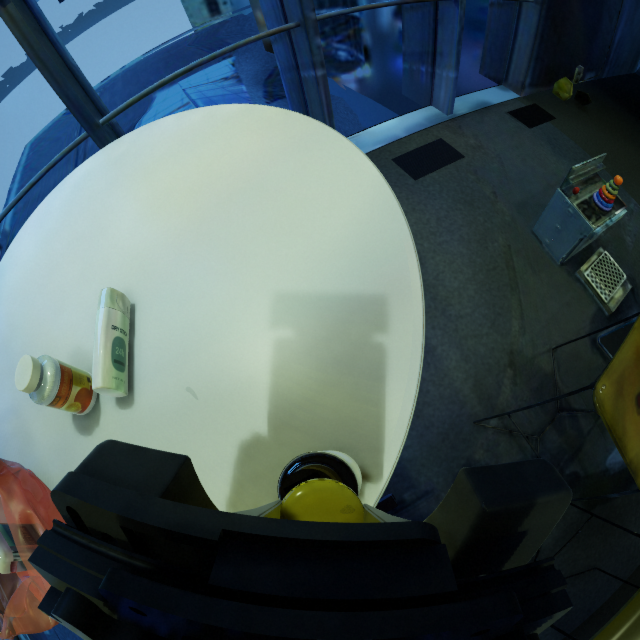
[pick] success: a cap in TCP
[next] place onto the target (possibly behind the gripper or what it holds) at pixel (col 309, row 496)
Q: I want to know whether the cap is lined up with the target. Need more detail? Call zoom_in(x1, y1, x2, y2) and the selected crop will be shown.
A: zoom_in(260, 460, 400, 600)
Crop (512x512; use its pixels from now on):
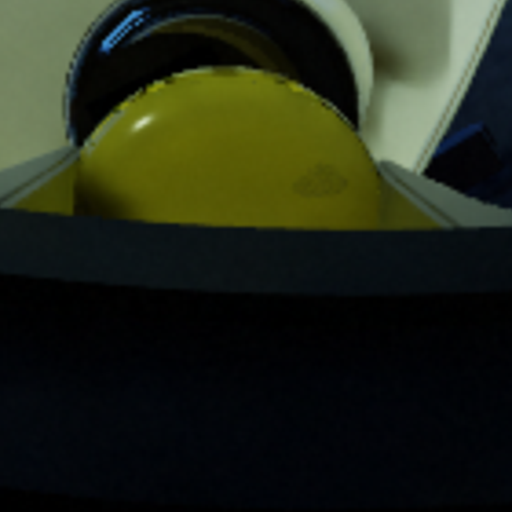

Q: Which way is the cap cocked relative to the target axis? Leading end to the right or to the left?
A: left

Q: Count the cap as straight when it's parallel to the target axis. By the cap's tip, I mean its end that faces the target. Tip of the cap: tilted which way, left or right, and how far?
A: 8° to the left

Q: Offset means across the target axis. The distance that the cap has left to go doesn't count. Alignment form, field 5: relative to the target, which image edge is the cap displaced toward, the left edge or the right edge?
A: Right edge

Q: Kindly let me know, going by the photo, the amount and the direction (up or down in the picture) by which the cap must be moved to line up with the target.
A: Up, 8.4 mm

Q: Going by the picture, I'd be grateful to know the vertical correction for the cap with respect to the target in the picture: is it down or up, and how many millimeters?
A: Up, 8.4 mm

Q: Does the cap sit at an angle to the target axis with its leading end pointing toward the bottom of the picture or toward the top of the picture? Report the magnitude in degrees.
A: 0°

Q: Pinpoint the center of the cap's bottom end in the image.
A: (226, 206)

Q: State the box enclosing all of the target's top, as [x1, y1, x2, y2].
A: [75, 31, 289, 236]

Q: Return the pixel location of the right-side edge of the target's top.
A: (290, 137)

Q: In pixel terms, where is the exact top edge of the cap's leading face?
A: (226, 66)

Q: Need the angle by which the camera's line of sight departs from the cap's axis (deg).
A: 12

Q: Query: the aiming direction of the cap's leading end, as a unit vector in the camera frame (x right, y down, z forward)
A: [0.01, 0.40, 0.92]

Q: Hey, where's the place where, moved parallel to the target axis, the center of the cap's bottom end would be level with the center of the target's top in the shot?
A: (237, 191)

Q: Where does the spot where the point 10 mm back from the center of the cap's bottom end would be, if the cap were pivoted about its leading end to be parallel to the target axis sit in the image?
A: (214, 221)
